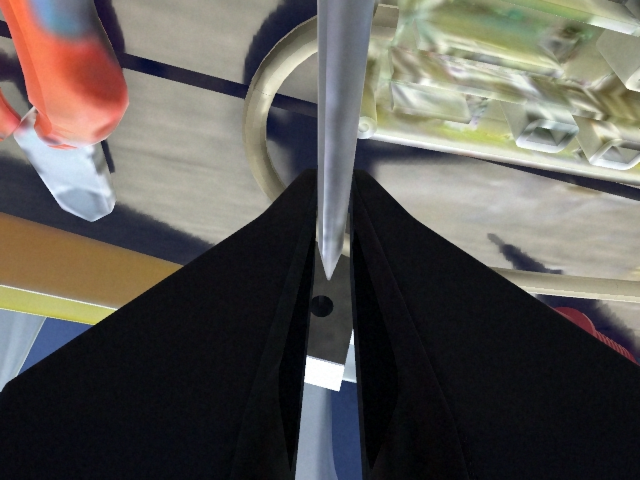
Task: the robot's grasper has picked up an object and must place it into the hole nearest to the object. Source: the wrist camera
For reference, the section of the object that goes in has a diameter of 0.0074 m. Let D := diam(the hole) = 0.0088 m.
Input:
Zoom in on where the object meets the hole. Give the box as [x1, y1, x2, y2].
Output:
[250, 210, 380, 340]
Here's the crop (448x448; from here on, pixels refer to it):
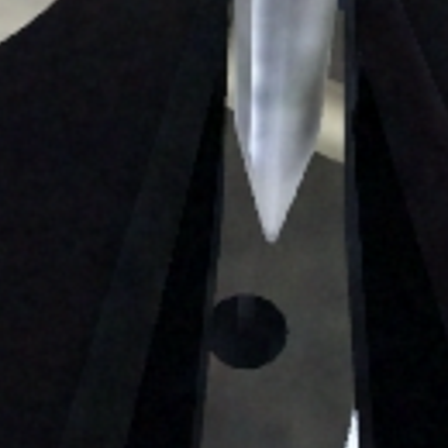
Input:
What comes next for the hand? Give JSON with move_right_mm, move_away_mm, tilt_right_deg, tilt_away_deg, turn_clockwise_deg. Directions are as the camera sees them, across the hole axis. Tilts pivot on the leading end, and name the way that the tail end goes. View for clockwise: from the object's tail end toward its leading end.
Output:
{"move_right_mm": -1.9, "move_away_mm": -2.8, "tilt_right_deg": 0, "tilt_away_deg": 1, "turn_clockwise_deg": 0}
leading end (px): [270, 238]
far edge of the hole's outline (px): [248, 293]
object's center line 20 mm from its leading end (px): [277, 122]
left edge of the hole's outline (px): [204, 328]
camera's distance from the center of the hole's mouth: 14.2 cm
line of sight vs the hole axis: 26 deg
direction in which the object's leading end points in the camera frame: [-0.01, 0.57, 0.82]
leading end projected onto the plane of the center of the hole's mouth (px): [265, 308]
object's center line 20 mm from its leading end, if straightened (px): [279, 119]
